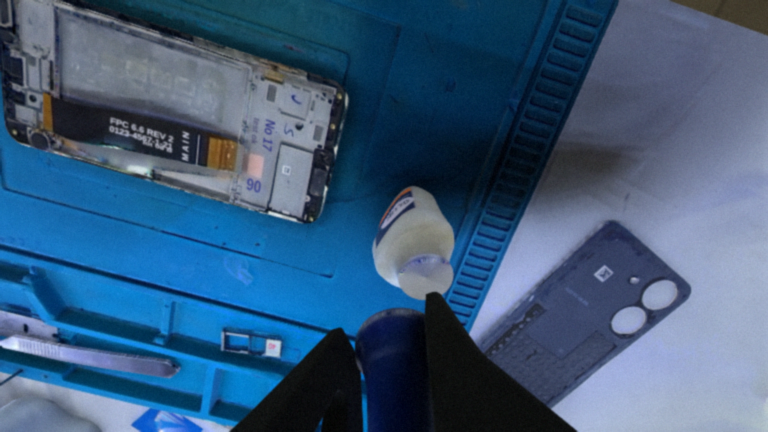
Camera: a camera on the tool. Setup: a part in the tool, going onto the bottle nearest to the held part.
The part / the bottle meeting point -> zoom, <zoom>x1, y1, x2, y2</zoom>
<zoom>270, 162, 540, 432</zoom>
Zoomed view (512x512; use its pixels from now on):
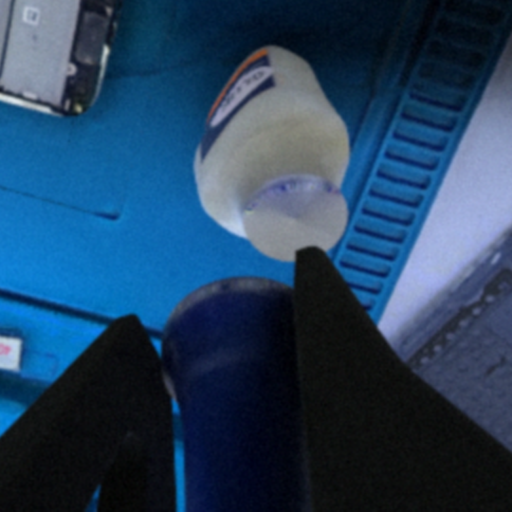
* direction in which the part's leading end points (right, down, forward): [0.01, -0.29, 0.96]
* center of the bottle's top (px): (295, 220)

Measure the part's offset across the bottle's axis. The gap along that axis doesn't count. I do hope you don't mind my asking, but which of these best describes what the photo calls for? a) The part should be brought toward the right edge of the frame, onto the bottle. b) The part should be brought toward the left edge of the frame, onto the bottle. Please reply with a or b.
a

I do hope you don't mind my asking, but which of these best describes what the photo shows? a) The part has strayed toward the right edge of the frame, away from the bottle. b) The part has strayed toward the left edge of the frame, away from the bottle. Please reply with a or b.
b
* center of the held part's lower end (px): (242, 338)
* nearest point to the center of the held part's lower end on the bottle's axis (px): (310, 291)
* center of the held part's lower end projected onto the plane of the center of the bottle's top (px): (240, 259)

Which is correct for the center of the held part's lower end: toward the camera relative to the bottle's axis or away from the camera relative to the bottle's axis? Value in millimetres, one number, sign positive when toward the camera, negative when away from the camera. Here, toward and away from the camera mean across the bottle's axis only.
-7

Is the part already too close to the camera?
No
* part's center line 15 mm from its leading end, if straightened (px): (245, 425)
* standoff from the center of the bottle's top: 20 mm
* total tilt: 1 degree
